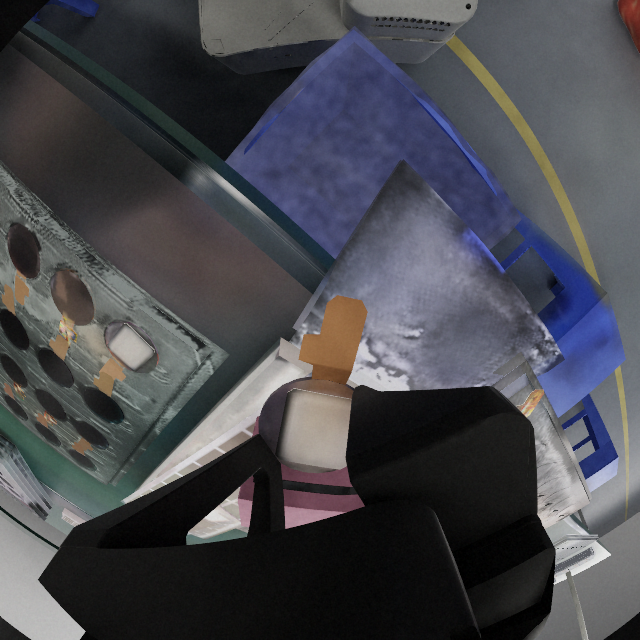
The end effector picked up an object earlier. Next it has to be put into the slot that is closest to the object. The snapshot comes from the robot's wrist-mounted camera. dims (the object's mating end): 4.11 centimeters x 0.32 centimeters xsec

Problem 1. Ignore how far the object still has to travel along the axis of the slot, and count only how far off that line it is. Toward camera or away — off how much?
7 mm toward the camera.
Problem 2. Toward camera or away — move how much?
7 mm away from the camera.
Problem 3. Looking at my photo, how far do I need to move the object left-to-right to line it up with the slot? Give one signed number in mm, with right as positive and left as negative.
+1 mm
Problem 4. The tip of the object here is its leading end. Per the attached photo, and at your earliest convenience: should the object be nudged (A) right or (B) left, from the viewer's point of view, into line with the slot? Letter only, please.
A
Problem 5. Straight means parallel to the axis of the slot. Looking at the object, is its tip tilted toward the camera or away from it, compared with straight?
toward
